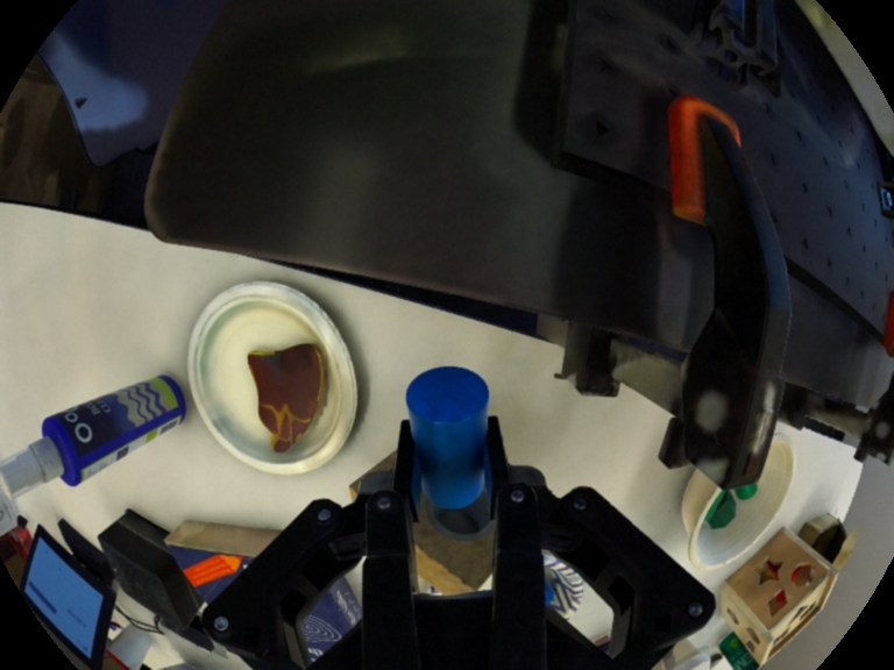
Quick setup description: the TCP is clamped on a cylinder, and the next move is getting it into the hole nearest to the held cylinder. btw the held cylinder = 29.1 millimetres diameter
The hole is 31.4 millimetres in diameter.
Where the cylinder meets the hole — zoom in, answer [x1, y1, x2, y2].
[350, 350, 590, 590]
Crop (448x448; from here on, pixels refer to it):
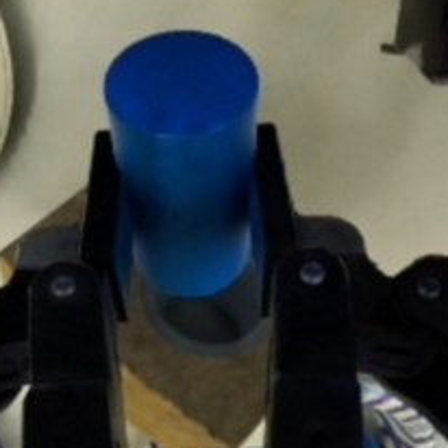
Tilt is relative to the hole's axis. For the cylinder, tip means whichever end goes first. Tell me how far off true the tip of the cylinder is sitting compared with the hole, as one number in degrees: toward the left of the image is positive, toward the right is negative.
-9°
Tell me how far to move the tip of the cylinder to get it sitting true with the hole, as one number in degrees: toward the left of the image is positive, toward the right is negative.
9°
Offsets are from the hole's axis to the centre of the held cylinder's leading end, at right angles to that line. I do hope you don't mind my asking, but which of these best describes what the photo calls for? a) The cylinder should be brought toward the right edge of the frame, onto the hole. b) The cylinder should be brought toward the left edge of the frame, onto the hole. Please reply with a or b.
a
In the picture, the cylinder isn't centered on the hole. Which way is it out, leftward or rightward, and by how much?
Leftward, 8 mm
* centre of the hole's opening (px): (211, 293)
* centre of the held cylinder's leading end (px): (191, 248)
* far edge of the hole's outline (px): (223, 248)
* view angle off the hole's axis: 28°
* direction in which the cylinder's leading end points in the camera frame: [0.05, 0.83, 0.56]
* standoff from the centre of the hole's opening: 21 mm
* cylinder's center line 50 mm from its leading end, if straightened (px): (222, 117)
